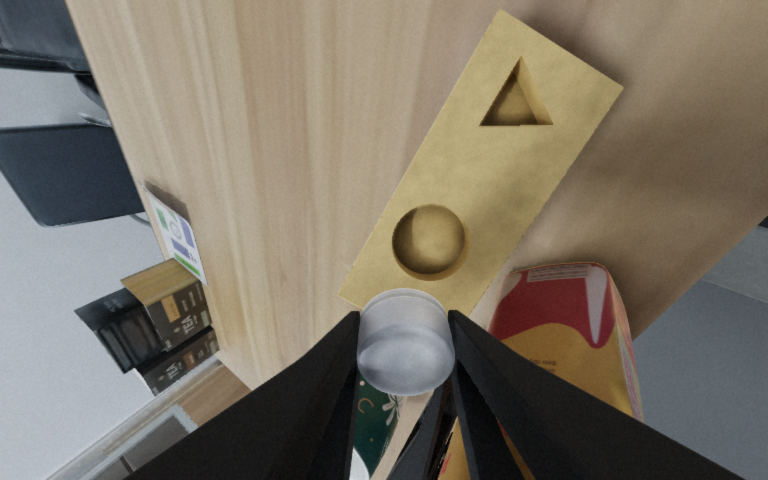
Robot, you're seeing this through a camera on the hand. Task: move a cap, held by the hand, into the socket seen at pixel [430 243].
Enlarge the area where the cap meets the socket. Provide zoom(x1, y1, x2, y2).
zoom(240, 150, 510, 420)
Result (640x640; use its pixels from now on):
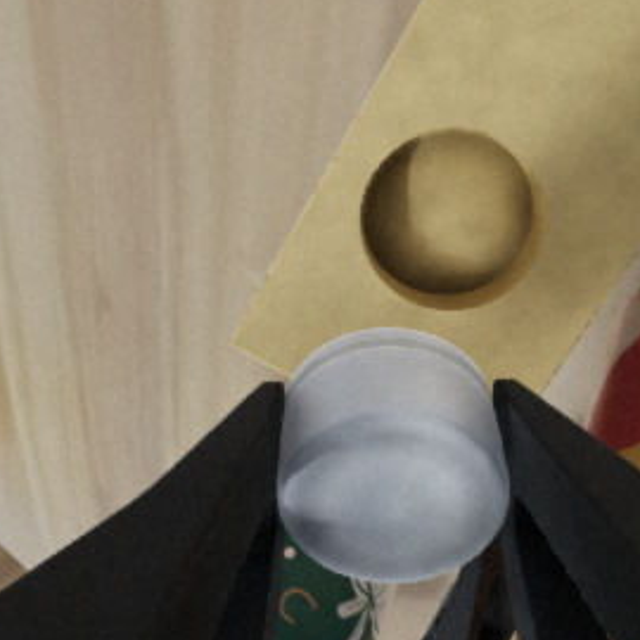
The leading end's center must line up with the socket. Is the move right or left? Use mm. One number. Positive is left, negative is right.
-18.1
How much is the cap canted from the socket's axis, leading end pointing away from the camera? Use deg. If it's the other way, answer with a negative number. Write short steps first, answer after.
Leading end at (387, 416)
10 mm back along its center line: (390, 469)
If it were straight, that would be at (389, 454)
The difference has a component of 15.9 px farther from the camera
At about 7.21 px/mm, that's 15.9 / 7.21 = 2.2 mm
Its back end leans asin(2.2 / 10) = 13° that way, so its leading end points closer to the camera
=> -13
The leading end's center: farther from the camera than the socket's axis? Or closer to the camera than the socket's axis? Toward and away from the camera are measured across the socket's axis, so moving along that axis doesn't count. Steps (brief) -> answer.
Leading end at (387, 416), socket at (452, 222)
Gap along the axis ≈ 31.7 mm
Pushed straight in, it lands at (381, 335)
Its miss has a component of 91.8 px farther from the camera
Scale that way ≈ 5.19 px/mm
Offset = 91.8 / 5.19 = 17.7 mm
=> Farther
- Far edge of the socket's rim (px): (474, 307)
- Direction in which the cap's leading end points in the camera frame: [0.02, -0.40, 0.92]
